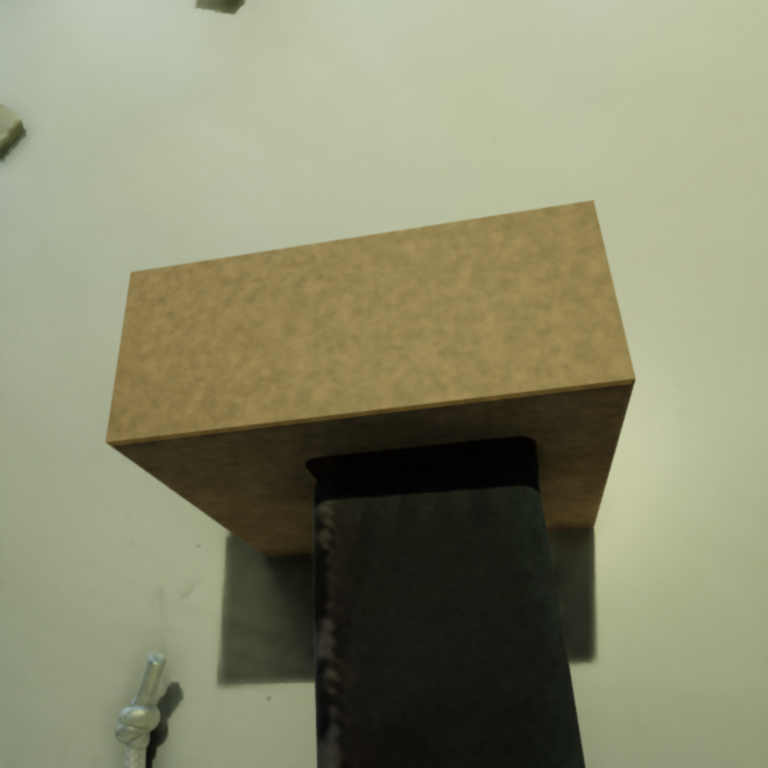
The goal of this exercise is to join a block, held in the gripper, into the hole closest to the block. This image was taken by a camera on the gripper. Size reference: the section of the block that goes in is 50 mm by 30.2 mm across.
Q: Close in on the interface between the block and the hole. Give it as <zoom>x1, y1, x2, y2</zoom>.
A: <zoom>190, 328, 630, 768</zoom>
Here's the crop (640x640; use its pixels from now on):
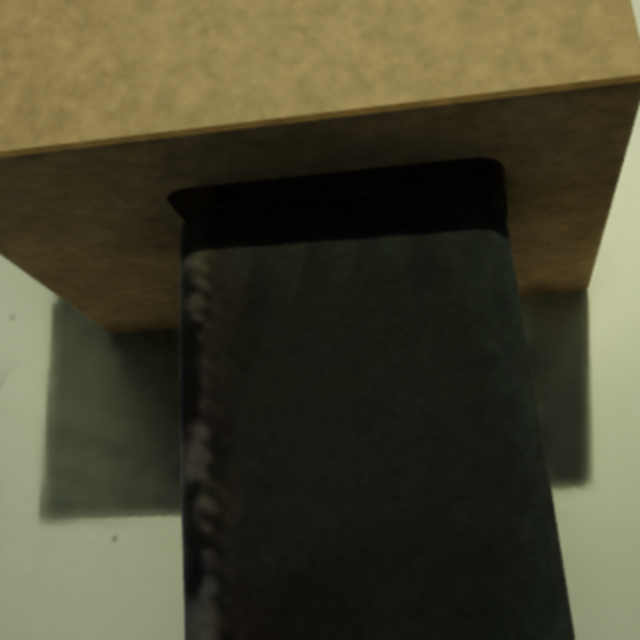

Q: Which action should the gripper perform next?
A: Shift the block 3.7 mm towards the camera. Then guide it straight in.
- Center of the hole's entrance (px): (344, 208)
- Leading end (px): (344, 217)
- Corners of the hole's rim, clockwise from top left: (160, 191), (508, 152), (506, 224), (211, 254)
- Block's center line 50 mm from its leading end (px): (373, 558)
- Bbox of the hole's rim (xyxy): [160, 152, 508, 254]
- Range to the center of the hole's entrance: 16.5 cm
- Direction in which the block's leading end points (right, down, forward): [-0.06, -0.89, 0.45]
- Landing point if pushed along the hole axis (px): (344, 216)
